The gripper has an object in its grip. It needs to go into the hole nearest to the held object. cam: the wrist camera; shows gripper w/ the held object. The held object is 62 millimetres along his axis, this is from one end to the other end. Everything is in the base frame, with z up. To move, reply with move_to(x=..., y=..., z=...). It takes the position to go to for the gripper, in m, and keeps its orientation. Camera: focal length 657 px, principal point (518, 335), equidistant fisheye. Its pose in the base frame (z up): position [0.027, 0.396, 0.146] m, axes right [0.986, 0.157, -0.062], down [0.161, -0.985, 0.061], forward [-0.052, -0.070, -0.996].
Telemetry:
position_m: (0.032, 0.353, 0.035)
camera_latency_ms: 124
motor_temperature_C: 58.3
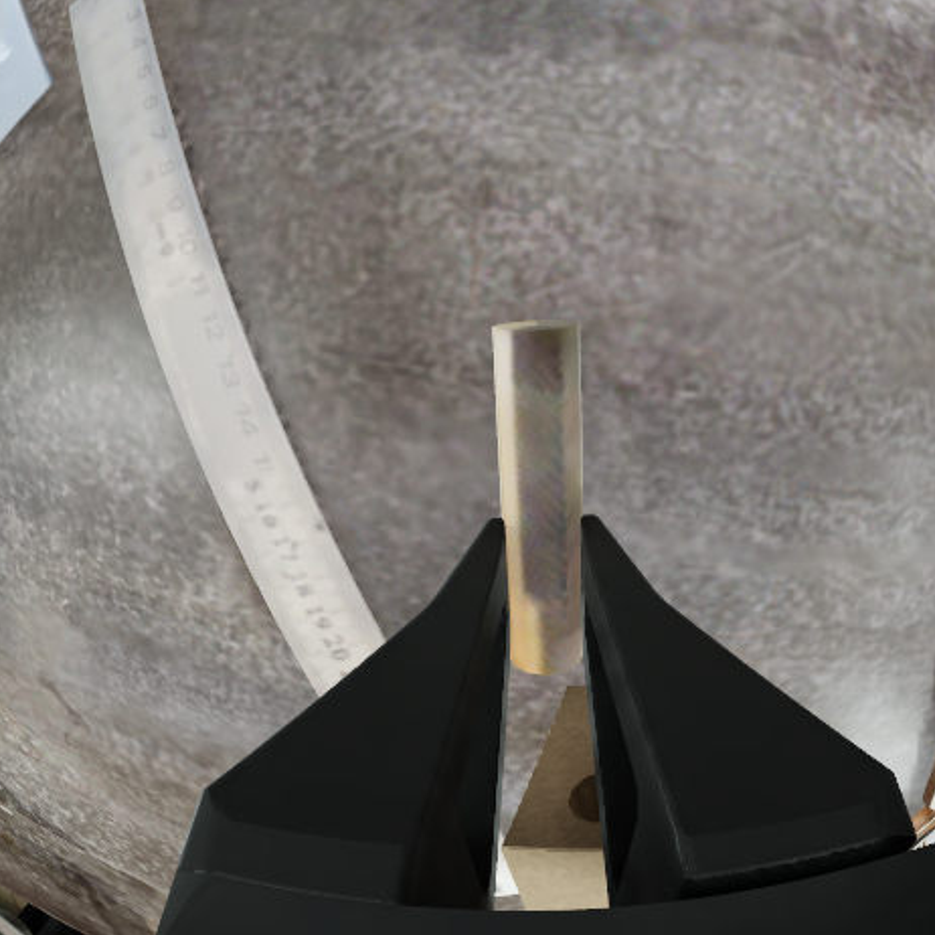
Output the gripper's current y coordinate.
0.353 m
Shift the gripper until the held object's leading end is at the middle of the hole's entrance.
move_to(x=0.050, y=0.325, z=0.043)
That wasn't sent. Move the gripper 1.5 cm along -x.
move_to(x=0.017, y=0.353, z=0.035)
